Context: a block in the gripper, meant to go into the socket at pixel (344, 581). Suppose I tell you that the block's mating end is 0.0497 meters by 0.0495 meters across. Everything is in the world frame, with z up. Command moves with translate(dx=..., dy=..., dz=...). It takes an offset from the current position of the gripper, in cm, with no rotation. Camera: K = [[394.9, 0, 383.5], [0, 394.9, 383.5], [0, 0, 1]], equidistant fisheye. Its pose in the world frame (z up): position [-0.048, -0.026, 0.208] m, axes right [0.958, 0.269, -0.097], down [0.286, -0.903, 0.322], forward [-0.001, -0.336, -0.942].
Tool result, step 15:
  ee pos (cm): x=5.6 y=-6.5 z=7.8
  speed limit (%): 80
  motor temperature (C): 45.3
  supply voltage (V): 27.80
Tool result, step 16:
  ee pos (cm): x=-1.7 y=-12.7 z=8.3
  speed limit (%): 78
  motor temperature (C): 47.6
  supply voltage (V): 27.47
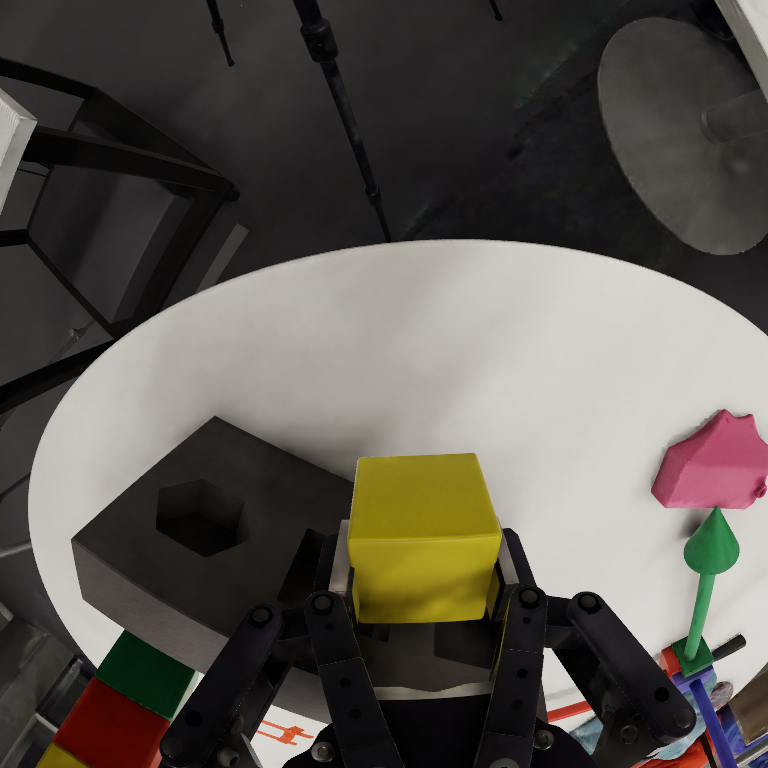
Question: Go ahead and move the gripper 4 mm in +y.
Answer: translate(dx=0.0, dy=0.4, dz=0.0)
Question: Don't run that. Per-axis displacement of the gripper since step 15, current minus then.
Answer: x=-7.3 y=-6.2 z=0.5
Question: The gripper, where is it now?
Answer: x=-1.7 y=-12.7 z=8.3
